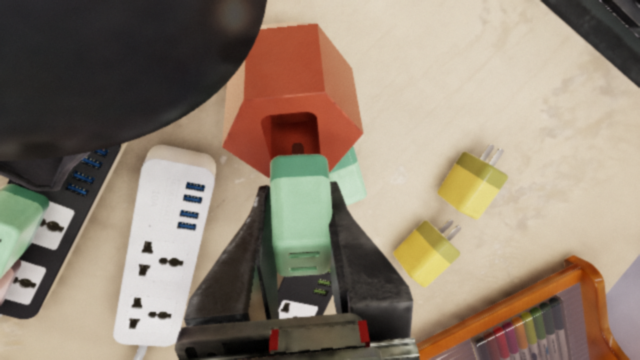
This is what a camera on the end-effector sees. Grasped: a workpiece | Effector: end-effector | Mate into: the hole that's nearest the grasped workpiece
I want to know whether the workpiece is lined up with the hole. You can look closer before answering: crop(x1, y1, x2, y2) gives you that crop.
crop(170, 40, 410, 280)
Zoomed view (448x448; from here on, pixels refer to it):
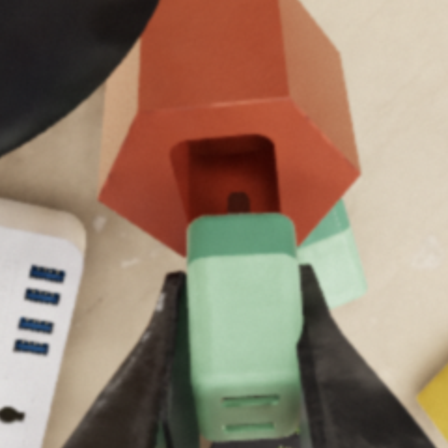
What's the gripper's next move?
Roll the workpiece 6° counterclockwise, as seen from its rear end. Move the workpiece 2.2 mm left and 3.4 mm closer to the camera. Then slide it straight in.
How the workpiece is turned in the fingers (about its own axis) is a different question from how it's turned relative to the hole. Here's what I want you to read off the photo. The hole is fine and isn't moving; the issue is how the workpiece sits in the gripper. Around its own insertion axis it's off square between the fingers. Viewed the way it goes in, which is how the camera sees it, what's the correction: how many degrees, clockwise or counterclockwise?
5 degrees counterclockwise
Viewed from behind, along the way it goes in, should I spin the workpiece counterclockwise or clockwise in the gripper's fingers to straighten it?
counterclockwise
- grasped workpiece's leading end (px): x=237, y=206
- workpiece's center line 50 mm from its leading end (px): x=247, y=369
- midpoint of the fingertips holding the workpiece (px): x=244, y=310
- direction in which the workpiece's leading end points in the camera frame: [-0.08, -0.84, 0.53]
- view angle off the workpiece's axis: 53°
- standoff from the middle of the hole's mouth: 3.9 mm
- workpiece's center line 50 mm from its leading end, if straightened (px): x=246, y=367
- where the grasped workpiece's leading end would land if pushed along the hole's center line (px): x=237, y=196
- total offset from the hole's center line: 4.1 mm
